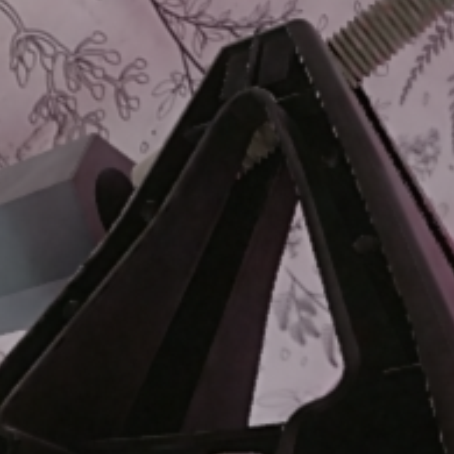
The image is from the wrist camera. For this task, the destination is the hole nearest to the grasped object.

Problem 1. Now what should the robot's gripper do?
Tilt the grasped object's tail end 17 degrees toward the bottom of the picture and 8 degrees to the near side, pivoting on its leading end. Shift the grasped object 8.7 mm to the far side. Then guide it straight in.

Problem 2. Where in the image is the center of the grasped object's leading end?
[158, 205]

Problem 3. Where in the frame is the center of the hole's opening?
[123, 212]

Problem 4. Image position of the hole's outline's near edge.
[100, 220]

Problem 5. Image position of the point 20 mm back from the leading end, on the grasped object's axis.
[266, 121]

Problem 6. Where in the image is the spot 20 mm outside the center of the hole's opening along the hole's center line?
[233, 172]

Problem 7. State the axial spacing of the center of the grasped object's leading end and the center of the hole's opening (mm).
10.7 mm

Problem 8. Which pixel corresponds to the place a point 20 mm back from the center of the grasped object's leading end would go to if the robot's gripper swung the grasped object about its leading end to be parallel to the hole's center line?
[283, 159]

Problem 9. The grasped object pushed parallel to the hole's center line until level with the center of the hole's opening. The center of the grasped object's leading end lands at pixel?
[98, 225]

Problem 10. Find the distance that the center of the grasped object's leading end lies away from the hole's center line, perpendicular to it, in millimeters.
8.7 mm
